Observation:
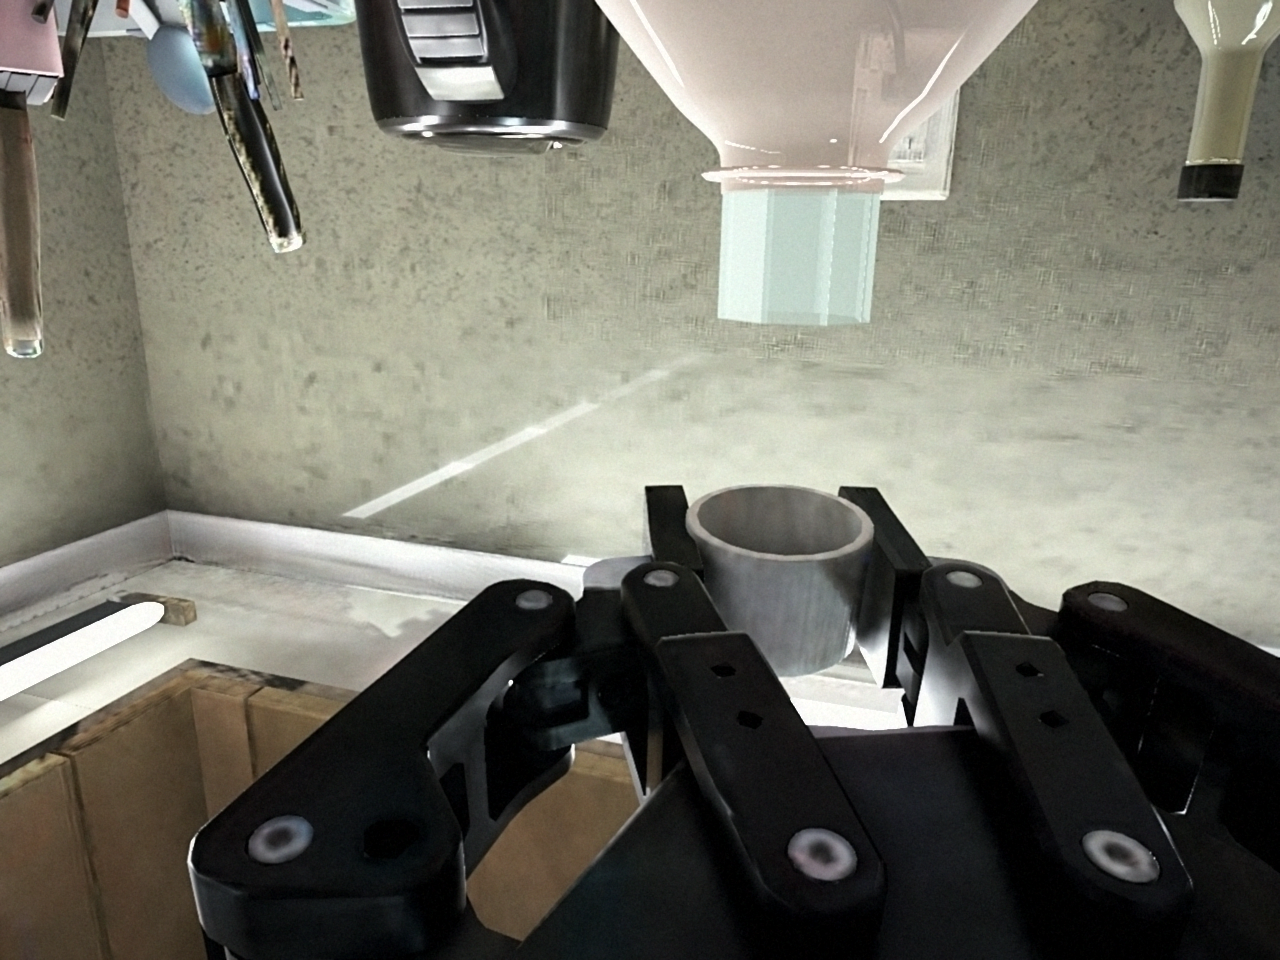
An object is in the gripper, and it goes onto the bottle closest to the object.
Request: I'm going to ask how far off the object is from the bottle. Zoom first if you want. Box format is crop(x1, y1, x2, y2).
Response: crop(510, 260, 1080, 830)
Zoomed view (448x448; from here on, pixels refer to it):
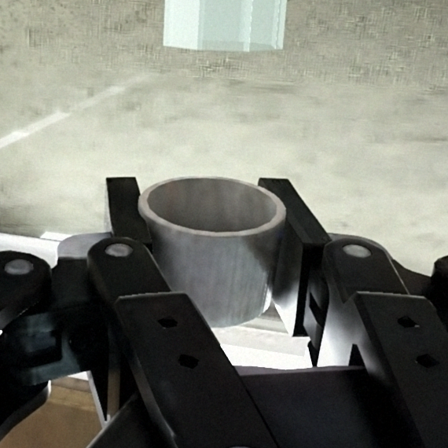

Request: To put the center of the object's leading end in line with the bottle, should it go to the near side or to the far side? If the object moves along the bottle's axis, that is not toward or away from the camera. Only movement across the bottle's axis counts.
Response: far side

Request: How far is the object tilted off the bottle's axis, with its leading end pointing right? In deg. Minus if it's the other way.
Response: 2

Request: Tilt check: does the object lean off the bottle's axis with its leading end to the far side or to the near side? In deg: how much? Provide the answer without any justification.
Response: near side, 7 degrees

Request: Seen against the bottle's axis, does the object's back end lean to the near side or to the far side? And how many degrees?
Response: far side, 7 degrees

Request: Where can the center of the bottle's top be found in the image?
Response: (221, 45)

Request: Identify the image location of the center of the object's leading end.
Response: (211, 201)

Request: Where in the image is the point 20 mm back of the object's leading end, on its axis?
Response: (204, 280)

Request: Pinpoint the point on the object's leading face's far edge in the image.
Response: (213, 174)

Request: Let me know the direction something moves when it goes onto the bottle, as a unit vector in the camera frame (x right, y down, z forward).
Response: [0.02, -0.96, -0.27]

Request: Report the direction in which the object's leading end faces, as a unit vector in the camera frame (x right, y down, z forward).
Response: [0.02, -0.92, -0.39]

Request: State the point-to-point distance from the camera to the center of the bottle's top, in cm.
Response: 15.5 cm

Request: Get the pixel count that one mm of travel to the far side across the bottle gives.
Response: 0.4

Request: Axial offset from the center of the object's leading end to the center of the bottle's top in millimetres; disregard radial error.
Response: 33.1 mm

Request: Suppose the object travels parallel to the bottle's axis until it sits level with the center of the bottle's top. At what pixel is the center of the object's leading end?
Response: (221, 49)

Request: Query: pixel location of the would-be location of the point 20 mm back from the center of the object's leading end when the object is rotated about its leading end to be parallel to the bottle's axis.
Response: (206, 285)
